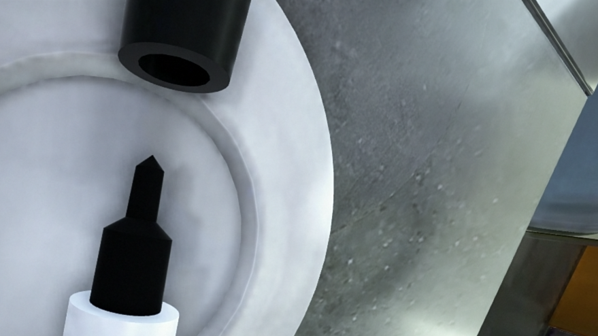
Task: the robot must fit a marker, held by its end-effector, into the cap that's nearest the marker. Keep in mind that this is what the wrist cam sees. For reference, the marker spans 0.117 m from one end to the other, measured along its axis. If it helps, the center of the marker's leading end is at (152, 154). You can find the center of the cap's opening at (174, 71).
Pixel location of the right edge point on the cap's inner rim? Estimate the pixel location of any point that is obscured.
(209, 80)
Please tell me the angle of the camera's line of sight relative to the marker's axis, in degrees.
78°
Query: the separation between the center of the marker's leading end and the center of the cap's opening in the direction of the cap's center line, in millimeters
12.5 mm
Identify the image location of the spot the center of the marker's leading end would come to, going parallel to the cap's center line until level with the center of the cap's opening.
(171, 58)
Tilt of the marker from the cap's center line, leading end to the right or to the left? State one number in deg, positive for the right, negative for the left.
-1
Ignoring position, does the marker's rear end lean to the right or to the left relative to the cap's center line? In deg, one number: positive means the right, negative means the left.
+1
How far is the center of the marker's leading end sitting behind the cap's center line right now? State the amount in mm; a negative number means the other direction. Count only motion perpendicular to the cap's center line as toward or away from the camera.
-4.3
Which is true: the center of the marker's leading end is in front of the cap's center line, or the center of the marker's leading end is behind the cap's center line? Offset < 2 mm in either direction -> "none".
in front
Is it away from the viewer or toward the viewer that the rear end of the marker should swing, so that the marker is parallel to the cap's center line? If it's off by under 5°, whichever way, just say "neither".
away
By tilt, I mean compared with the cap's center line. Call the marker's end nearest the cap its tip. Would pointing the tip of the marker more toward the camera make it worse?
No
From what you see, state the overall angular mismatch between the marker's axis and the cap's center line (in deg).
6°
